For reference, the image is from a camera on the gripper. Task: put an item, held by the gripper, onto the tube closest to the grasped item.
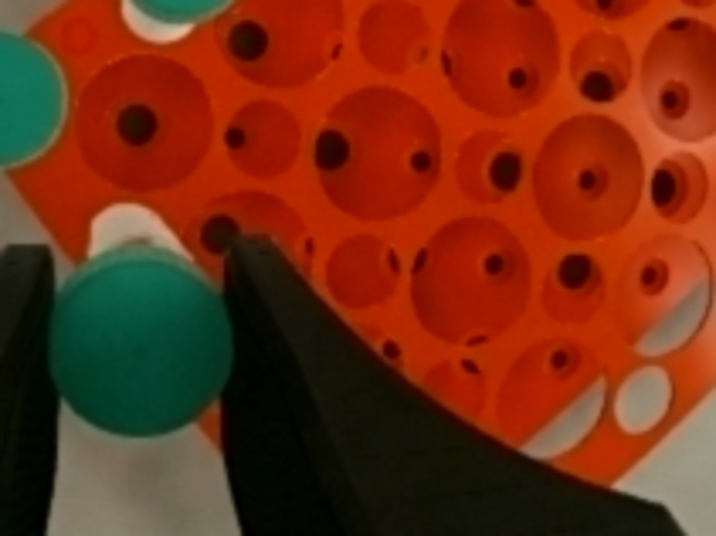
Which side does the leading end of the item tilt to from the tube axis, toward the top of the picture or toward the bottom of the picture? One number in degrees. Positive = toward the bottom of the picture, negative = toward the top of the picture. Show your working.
Leading end at (138, 332)
10 mm back along its center line: (140, 351)
If it were straight, that would be at (141, 350)
The difference has a component of 0.4 px toward the bottom of the picture
At about 8.9 px/mm, that's 0.4 / 8.9 = 0.0 mm
Its rear end leans asin(0.0 / 10) = 0° that way
So: 0

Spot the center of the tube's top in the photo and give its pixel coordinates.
(143, 288)

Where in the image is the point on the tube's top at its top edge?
(144, 231)

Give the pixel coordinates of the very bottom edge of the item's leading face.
(138, 417)

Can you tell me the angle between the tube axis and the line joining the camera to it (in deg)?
9

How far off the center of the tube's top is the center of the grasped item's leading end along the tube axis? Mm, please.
Unclear when looking along the axis: probably 25 to 41 mm. A side view would help.

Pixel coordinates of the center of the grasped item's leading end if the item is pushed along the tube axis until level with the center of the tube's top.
(132, 291)

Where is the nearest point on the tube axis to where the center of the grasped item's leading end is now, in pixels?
(152, 328)
